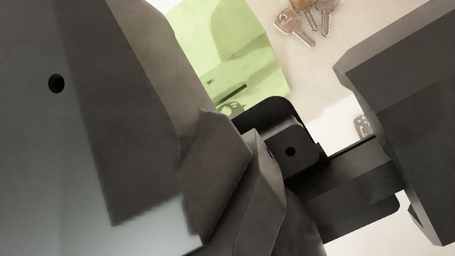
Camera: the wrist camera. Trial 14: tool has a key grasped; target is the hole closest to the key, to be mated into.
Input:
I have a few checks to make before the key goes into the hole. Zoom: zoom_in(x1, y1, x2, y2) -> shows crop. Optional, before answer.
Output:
zoom_in(180, 40, 280, 140)
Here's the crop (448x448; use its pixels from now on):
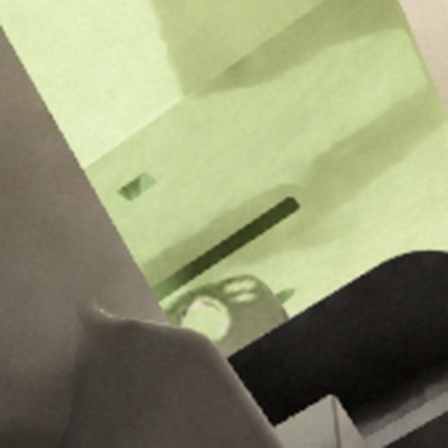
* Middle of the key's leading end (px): (187, 292)
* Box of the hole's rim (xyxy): [138, 195, 302, 305]
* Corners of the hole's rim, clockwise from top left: (138, 296), (291, 195), (302, 207), (153, 305)
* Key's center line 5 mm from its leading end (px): (201, 321)
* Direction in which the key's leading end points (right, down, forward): [-0.42, -0.85, 0.31]
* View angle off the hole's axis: 68°
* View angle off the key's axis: 67°
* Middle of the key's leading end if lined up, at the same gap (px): (235, 279)
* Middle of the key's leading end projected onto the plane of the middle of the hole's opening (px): (171, 265)
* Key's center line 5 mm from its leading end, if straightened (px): (202, 321)
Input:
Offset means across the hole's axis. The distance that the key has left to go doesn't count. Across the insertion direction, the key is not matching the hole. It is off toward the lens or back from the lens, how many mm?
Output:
Toward the lens, 5 mm.
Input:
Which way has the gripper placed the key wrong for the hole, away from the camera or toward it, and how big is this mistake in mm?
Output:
Toward the camera, 5 mm.
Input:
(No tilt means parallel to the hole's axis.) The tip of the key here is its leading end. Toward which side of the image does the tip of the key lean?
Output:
Right
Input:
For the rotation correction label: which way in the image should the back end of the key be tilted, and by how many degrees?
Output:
Right, 2°
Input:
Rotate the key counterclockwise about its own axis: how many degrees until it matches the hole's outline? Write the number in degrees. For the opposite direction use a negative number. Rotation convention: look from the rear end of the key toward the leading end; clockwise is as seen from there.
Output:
+13
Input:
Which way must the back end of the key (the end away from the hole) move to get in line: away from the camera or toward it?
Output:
Away from the camera
